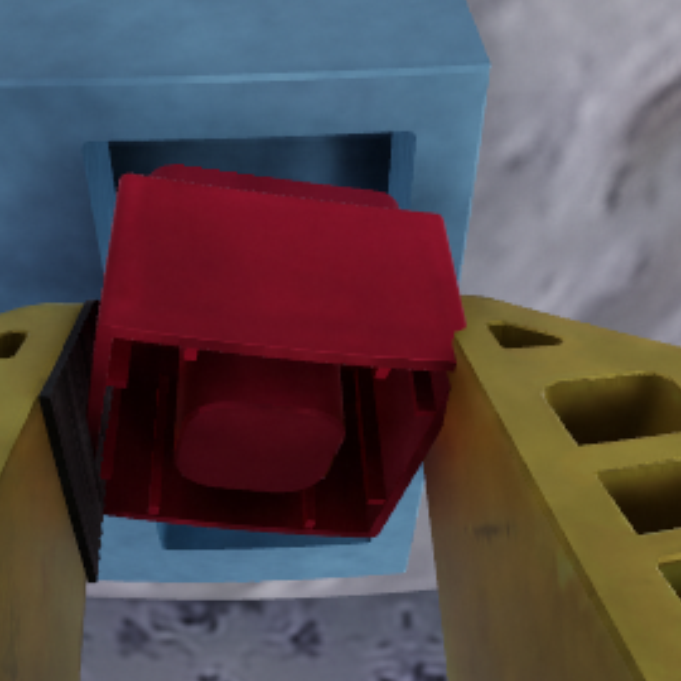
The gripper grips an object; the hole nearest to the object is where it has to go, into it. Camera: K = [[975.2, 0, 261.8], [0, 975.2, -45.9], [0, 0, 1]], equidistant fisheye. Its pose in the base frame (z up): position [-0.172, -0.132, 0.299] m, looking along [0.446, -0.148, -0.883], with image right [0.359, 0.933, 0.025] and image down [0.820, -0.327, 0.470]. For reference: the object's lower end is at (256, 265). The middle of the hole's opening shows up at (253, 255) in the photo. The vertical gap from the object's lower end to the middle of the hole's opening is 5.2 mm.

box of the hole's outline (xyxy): [80, 130, 416, 352]
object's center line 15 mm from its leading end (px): (256, 373)
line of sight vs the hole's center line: 45.7°
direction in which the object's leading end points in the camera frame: [-0.01, -0.47, 0.88]
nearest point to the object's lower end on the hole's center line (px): (254, 288)
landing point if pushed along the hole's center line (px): (255, 232)
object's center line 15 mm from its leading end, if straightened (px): (259, 373)
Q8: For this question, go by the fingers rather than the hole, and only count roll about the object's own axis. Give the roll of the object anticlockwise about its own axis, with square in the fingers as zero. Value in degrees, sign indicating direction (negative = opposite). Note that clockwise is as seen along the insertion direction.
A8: -10.6
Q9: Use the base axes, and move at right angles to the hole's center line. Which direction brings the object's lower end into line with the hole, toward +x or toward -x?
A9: +x
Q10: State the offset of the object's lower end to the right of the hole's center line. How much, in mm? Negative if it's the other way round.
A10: 0.3
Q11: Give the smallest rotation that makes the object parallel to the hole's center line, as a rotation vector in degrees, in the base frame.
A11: [-1, 0, 0]
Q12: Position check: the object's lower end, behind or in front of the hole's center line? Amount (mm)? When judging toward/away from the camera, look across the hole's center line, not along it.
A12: 3.8 mm in front
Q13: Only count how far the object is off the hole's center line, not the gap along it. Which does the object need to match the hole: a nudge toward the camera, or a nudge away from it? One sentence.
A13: It needs a nudge away from the camera.
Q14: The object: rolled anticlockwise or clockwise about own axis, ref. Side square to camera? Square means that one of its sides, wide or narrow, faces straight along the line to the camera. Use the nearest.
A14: clockwise
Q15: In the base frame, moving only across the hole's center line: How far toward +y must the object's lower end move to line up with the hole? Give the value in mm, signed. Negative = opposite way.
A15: -1.6
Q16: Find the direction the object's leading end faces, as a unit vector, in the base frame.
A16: [0.00, 0.01, -1.00]
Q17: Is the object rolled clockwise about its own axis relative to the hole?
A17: yes
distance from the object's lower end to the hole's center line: 3.8 mm
